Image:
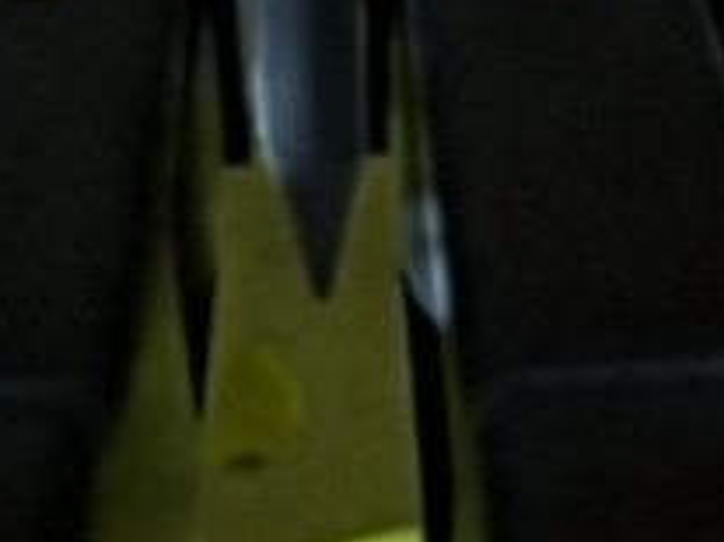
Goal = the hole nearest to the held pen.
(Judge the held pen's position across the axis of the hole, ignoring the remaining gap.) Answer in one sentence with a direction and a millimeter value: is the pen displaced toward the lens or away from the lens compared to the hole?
It is displaced 1.1 mm away from the lens.

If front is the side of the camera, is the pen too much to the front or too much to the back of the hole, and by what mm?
Too much to the back, 1.1 mm.

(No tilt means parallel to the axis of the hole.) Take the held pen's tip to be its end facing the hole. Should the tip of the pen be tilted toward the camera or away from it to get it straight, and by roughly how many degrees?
Away from the camera, 14°

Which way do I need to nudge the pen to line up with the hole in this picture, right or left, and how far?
Left, 8.9 mm
